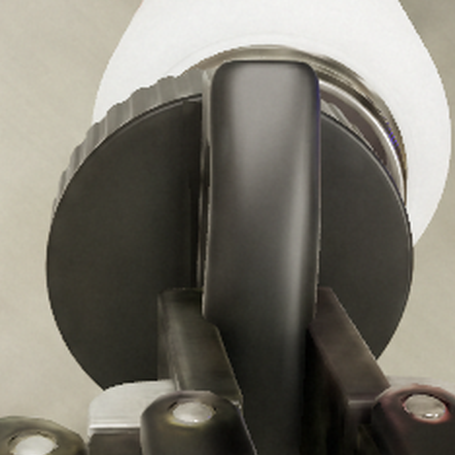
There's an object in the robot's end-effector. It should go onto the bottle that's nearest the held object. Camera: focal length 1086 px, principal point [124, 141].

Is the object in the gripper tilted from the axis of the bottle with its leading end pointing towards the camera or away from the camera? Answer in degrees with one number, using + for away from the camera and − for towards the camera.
3
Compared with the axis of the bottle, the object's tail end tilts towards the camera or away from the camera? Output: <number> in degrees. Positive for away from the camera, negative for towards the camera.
-3
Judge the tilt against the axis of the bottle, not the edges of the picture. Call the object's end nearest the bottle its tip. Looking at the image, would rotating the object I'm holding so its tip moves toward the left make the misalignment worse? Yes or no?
Yes
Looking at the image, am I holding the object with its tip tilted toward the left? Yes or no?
Yes
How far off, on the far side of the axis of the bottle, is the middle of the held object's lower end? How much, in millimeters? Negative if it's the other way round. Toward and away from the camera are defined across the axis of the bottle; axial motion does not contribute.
-1.2
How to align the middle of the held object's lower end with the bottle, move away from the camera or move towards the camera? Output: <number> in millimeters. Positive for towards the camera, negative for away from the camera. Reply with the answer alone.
-1.2
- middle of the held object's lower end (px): [219, 233]
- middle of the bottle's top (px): [267, 201]
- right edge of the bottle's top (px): [405, 208]
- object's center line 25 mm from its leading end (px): [232, 281]
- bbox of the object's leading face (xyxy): [51, 67, 389, 385]
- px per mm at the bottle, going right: 4.6
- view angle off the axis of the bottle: 22°
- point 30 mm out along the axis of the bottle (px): [267, 258]
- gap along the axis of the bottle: 21.8 mm
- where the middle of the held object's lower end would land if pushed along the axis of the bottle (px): [223, 193]
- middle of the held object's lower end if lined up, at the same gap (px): [267, 241]
